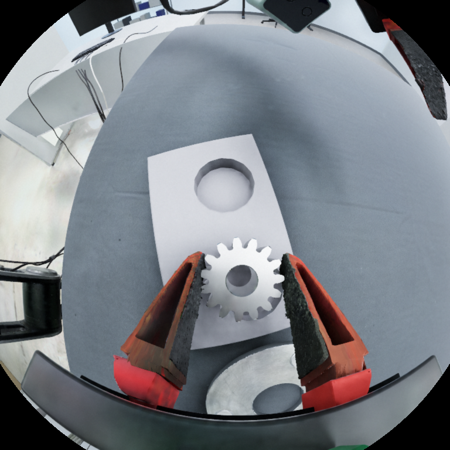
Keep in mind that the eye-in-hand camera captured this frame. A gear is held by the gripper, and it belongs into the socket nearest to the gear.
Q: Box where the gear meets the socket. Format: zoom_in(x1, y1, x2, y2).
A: zoom_in(140, 140, 320, 320)
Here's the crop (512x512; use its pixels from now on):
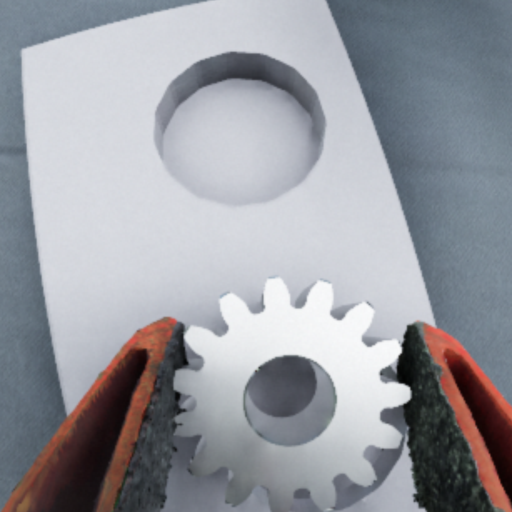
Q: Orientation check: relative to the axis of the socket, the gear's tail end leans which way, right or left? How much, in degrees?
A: 0 degrees
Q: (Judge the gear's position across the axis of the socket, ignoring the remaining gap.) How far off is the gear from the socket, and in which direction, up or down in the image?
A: 10 mm up
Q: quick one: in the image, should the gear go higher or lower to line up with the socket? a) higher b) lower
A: b
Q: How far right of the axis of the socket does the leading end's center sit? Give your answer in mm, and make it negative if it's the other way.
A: -9
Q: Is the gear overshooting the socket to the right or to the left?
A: left
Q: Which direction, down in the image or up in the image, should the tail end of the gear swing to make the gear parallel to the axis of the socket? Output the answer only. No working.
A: Up
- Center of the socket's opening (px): x=315, y=423
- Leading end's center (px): x=281, y=383
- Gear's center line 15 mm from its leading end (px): x=286, y=392
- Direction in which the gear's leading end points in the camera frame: [0.02, 0.15, 0.99]
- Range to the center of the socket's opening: 12.6 cm
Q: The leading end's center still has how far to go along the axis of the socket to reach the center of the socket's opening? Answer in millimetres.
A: Hard to tell when looking along the axis: about 6 to 19 mm. A look from the side would help.
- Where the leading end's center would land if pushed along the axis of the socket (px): x=278, y=381
